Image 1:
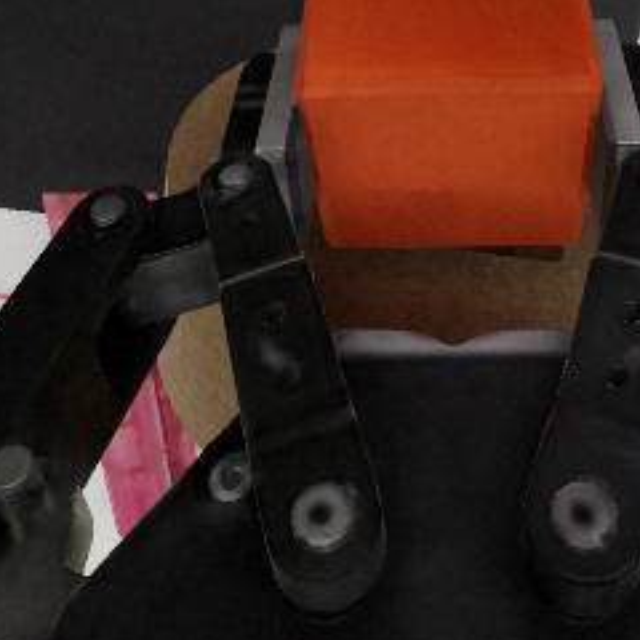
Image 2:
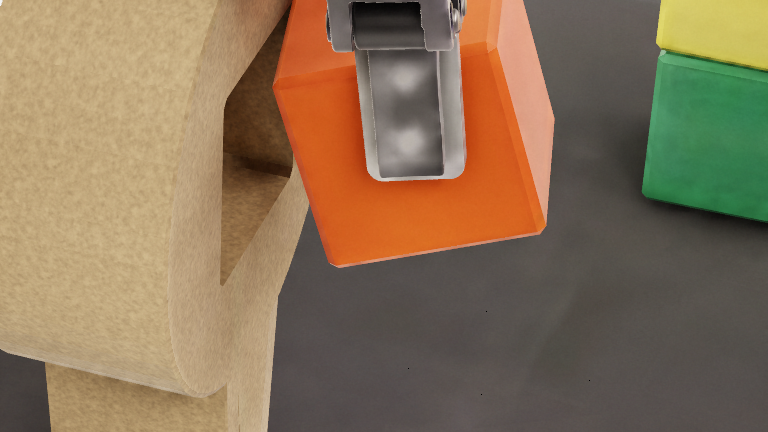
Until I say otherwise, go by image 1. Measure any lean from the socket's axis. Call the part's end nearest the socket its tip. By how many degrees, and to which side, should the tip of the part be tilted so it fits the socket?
9° to the left

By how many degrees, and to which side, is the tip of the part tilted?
9° to the right

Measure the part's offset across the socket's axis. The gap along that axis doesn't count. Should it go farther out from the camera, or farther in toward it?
Farther out from the camera, 7.4 mm.

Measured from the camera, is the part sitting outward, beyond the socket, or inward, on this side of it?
Inward

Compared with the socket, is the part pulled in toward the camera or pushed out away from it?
Pulled in

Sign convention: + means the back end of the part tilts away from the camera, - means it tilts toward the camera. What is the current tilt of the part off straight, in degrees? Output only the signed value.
-20

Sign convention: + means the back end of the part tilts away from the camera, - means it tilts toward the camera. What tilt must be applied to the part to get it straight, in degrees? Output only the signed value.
+20
